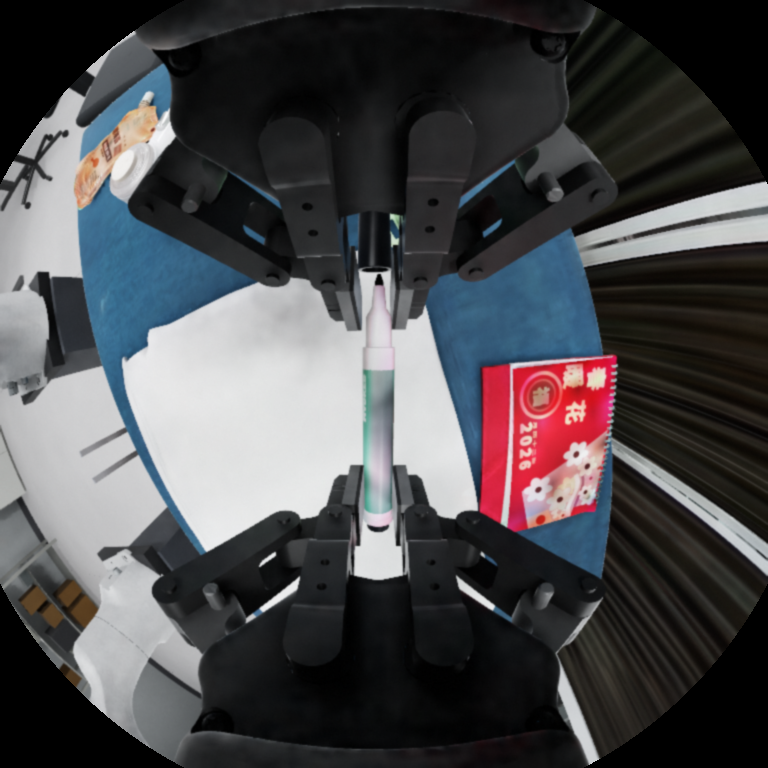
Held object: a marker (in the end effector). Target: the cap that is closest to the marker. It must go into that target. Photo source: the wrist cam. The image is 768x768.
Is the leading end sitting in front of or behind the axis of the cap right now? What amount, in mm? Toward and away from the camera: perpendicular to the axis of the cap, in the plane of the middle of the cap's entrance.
Hard to tell from this view: probably between 7.0 mm in front and 4.0 mm behind. I'd look again from closer, or from another side.
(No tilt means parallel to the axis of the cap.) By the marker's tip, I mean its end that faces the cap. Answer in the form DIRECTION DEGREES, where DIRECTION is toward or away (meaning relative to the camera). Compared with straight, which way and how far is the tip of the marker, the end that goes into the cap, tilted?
away 3
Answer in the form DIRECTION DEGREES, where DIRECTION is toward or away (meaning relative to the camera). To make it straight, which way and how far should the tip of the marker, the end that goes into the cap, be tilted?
toward 3
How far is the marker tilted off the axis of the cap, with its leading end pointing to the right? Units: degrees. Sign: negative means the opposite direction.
2
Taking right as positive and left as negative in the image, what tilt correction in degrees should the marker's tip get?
-2°
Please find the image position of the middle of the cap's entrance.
[375, 269]
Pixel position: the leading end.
[379, 273]
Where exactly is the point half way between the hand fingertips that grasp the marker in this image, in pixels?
[378, 488]
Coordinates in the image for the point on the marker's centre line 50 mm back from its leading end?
[378, 381]
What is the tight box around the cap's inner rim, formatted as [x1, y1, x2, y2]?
[361, 267, 388, 272]
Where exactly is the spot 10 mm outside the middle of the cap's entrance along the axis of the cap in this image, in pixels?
[375, 291]
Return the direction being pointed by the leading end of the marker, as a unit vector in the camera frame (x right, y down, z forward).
[0.01, -0.99, -0.14]
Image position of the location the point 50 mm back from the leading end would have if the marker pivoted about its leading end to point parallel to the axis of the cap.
[381, 380]
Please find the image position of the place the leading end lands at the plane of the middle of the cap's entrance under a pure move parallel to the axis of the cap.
[379, 269]
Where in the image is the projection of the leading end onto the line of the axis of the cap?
[375, 273]
